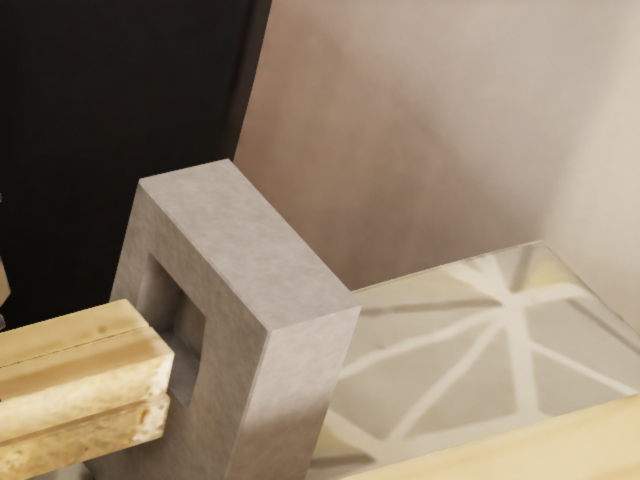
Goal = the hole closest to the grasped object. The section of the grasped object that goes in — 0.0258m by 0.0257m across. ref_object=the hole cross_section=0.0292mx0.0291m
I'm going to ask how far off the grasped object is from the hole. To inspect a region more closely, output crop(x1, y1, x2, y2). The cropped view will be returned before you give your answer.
crop(0, 110, 370, 480)
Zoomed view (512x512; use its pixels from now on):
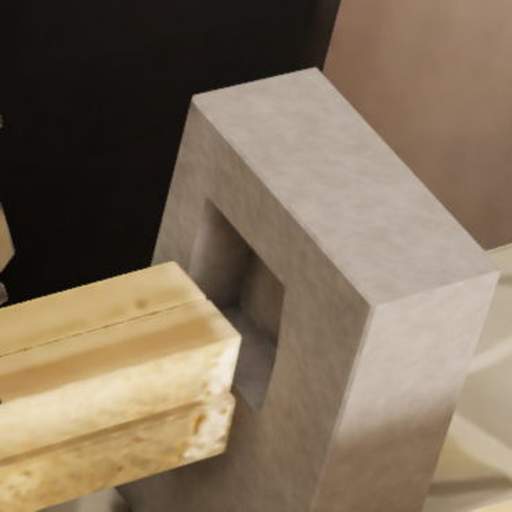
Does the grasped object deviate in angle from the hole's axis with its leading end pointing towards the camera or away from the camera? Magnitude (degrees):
towards, 1.1°
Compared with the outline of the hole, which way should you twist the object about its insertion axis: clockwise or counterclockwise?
Twist it clockwise.
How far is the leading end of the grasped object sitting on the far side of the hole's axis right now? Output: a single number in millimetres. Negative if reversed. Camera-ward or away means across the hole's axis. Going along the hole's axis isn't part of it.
10.8
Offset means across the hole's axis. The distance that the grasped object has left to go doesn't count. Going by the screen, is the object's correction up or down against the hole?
The correction is up on the screen.
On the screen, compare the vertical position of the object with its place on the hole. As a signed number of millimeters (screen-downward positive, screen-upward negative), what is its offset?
+7.0 mm
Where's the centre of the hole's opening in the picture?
[233, 306]
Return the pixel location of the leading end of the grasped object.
[201, 355]
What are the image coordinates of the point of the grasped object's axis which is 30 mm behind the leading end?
[59, 396]
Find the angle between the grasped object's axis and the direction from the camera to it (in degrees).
60.9°
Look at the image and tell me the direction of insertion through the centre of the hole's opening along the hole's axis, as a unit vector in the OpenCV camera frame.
[0.79, -0.21, 0.58]
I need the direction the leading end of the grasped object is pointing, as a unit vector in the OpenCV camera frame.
[0.80, -0.22, 0.56]
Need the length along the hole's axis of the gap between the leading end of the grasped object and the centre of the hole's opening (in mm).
2.7 mm
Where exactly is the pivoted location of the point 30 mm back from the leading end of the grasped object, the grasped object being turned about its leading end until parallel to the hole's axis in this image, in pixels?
[60, 395]
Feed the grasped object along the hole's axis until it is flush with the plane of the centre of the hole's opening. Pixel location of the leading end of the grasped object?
[214, 351]
